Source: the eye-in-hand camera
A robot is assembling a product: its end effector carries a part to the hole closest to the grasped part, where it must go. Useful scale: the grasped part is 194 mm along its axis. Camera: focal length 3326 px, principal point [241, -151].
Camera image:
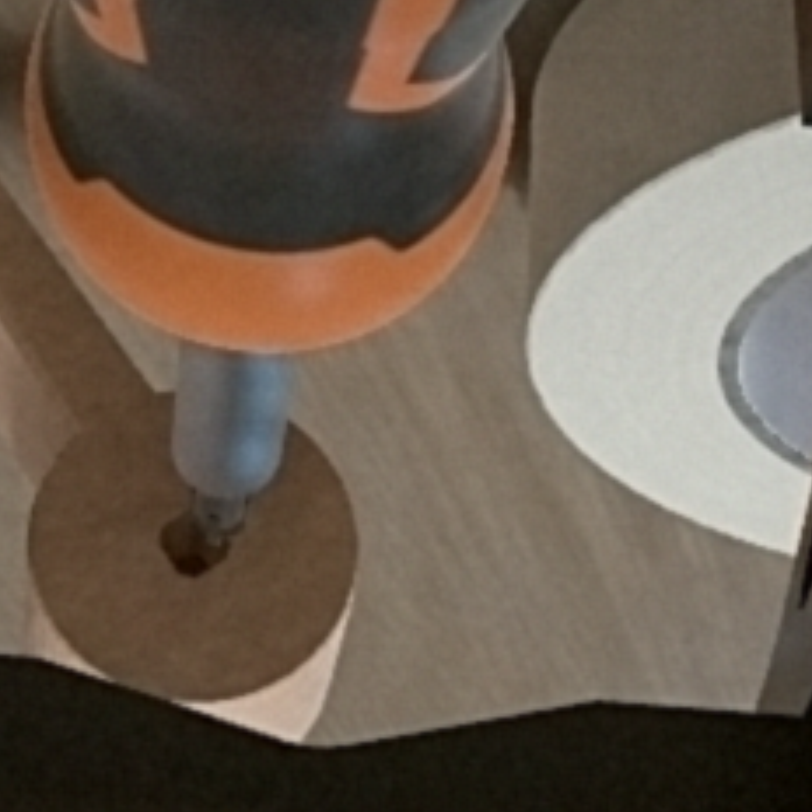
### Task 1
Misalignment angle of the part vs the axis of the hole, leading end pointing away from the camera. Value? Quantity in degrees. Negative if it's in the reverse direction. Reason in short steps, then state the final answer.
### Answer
Leading end at [215, 534]
50 mm back along its center line: [247, 284]
If it were straight, that would be at [258, 273]
The difference has a component of 12.4 px towards the camera
At about 13.44 px/mm, that's 12.4 / 13.44 = 0.9 mm
Its rear end leans asin(0.9 / 50) = 1° that way, so its leading end points away from the camera
=> 1
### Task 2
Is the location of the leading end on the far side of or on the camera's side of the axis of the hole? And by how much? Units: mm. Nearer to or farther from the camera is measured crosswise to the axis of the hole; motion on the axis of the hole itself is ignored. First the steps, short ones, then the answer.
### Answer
Leading end at [215, 534], hole at [194, 542]
Gap along the axis ≈ 6.8 mm
Pushed straight in, it lands at [211, 563]
Its miss has a component of 18.7 px towards the camera
Scale that way ≈ 11.59 px/mm
Offset = 18.7 / 11.59 = 1.6 mm
=> camera's side, 1.6 mm
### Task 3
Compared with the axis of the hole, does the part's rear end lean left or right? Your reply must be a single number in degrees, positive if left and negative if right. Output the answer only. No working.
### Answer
1
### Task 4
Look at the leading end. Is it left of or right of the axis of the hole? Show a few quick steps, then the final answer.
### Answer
Leading end at [215, 534], hole at [194, 542]
Gap along the axis ≈ 6.8 mm
Pushed straight in, it lands at [211, 563]
Its miss has a component of 19.9 px right
Scale that way ≈ 12.1 px/mm
Offset = 19.9 / 12.1 = 1.6 mm
=> right
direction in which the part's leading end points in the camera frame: [-0.05, 0.52, 0.86]
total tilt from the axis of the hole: 1 deg
